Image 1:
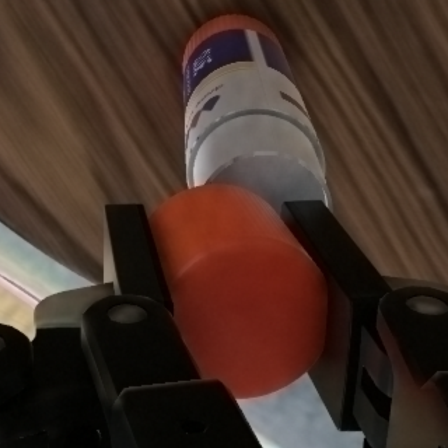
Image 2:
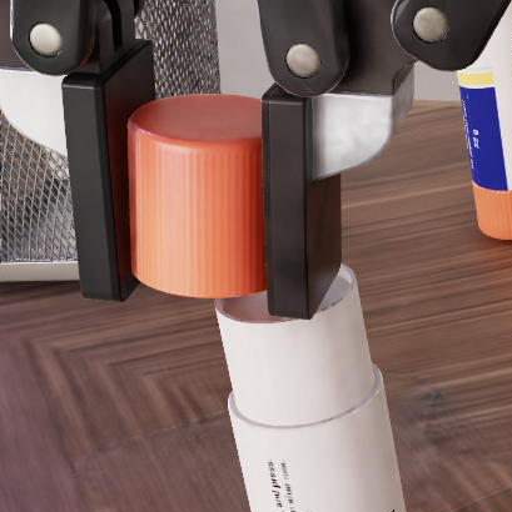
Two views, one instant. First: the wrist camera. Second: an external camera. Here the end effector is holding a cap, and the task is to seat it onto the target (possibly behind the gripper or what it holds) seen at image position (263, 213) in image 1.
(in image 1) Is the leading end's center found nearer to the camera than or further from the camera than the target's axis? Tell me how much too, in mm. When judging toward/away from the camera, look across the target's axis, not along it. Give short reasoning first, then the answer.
Image 1: leading end at [211, 257], target at [263, 213]
Image 2: leading end at [214, 265], target at [285, 289]
Let g be the gap along the axis, d the offset away from image 1's camera, and s the offset to the right in image 1
s ≈ -10.0 mm
In image 1 it looks 5.8 mm out along the axis: 0.42 g + 0.9 d + 0.06 s = 5.8
In image 2 it looks 6.1 mm out along the axis: 0.9 g - 0.42 d - 0.08 s = 6.1
Solving: g = 7.6 mm, d = 3.6 mm
Answer: Further, 3.6 mm
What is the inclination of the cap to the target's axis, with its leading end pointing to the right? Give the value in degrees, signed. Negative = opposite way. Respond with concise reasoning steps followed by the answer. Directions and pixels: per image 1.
Leading end at [211, 257]
20 mm back along its center line: [238, 307]
If it were straight, that would be at [216, 317]
The difference has a component of 23.3 px to the right
At about 6.6 px/mm, that's 23.3 / 6.6 = 3.5 mm
Its back end leans asin(3.5 / 20) = 10° that way, so its leading end points to the left
Answer: -10
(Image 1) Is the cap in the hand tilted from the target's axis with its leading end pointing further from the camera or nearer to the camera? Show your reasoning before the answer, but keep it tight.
Leading end at [211, 257]
20 mm back along its center line: [238, 307]
If it were straight, that would be at [216, 317]
The difference has a component of 6.4 px nearer to the camera
At about 5.72 px/mm, that's 6.4 / 5.72 = 1.1 mm
Its back end leans asin(1.1 / 20) = 3° that way, so its leading end points further from the camera
Answer: Further
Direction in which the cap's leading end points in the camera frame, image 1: [-0.05, -0.28, 0.96]
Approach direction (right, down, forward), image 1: [0.11, -0.36, 0.93]
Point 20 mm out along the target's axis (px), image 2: [263, 179]
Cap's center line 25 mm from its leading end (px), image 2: [213, 119]
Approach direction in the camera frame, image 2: [0.13, 0.89, 0.44]
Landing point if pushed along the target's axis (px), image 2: [223, 306]
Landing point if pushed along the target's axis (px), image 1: [209, 238]
